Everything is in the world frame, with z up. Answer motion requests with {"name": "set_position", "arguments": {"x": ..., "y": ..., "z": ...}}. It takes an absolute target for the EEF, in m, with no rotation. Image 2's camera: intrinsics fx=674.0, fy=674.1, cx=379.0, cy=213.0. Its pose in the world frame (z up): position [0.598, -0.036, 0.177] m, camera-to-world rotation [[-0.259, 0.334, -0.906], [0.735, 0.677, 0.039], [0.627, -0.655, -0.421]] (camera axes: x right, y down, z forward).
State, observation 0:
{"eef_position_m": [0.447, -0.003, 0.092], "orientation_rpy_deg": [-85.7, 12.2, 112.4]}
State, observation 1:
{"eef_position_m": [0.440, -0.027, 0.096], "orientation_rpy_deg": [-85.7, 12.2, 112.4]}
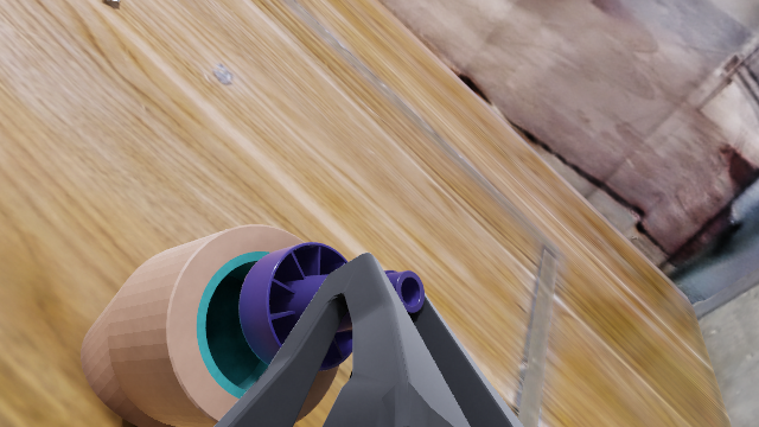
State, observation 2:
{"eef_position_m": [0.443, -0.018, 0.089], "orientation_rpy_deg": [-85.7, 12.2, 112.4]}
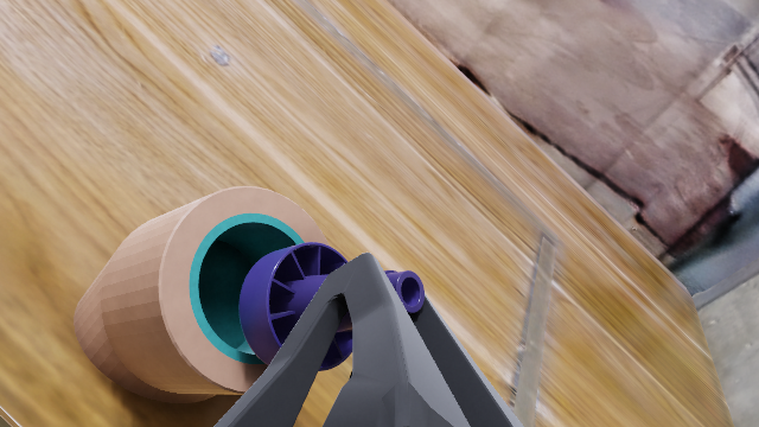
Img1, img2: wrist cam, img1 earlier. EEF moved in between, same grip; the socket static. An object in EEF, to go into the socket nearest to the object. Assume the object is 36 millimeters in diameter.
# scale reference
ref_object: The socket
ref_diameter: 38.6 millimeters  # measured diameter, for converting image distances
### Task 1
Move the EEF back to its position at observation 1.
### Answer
{"name": "set_position", "arguments": {"x": 0.440, "y": -0.027, "z": 0.096}}

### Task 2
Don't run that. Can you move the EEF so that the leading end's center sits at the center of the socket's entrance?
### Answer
{"name": "set_position", "arguments": {"x": 0.444, "y": -0.028, "z": 0.090}}
